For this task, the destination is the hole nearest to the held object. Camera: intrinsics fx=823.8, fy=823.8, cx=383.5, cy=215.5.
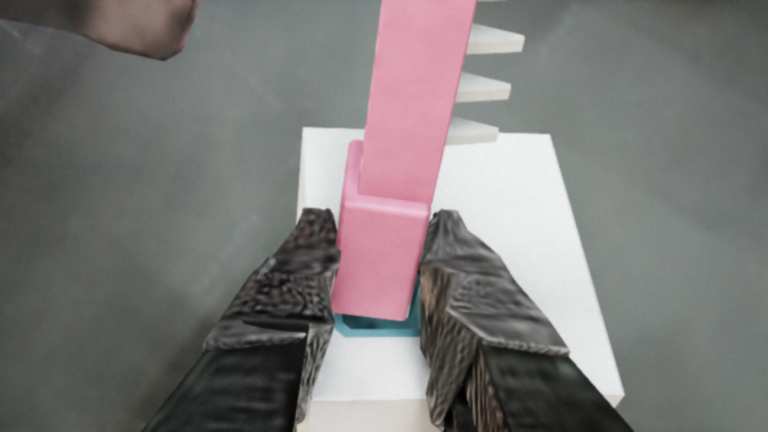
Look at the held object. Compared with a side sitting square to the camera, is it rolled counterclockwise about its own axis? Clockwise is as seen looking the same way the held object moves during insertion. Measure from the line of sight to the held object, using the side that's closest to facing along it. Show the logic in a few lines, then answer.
Across its leading end, its midline runs from [332, 280] to [408, 289]
Square to the camera, that would run from [332, 278] to [408, 291]
So it's rolled about 3° counterclockwise
=> yes
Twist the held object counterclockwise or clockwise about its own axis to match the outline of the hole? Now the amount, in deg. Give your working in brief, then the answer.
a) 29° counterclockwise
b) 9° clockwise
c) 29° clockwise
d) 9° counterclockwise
Across its leading end, its midline runs from [332, 280] to [408, 289]
Matched to the hole, that would run from [332, 285] to [408, 285]
So it's rolled about 9° clockwise
=> d
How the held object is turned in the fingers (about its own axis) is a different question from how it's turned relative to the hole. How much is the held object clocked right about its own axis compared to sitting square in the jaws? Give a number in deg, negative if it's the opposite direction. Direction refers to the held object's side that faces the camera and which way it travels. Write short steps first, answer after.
Across its leading end, its midline runs from [332, 280] to [408, 289]
Square in the fingers, that would run from [332, 283] to [408, 287]
So it's rolled about 5° left
=> -5
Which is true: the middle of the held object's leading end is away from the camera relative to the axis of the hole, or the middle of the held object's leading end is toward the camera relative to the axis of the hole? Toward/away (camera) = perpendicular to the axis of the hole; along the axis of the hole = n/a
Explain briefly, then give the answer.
Leading end at [370, 285], hole at [388, 281]
Gap along the axis ≈ 3.1 mm
Pushed straight in, it lands at [368, 296]
Its miss has a component of 18.5 px toward the camera
Scale that way ≈ 5.16 px/mm
Offset = 18.5 / 5.16 = 3.6 mm
=> toward
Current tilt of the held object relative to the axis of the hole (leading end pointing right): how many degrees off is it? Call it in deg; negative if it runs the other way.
1
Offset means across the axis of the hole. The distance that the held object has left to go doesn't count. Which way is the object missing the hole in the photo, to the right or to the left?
It's missing it to the left.
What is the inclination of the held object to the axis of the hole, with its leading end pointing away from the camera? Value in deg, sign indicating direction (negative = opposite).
-5
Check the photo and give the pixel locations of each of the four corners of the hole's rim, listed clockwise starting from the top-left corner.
[337, 237], [429, 238], [443, 328], [343, 329]
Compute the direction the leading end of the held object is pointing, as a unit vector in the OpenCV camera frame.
[-0.12, 0.70, 0.71]
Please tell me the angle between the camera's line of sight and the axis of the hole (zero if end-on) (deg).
35
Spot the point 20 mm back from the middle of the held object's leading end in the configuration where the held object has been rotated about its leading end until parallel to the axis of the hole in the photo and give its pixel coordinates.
[386, 203]
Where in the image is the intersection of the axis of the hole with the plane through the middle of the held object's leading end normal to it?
[391, 270]
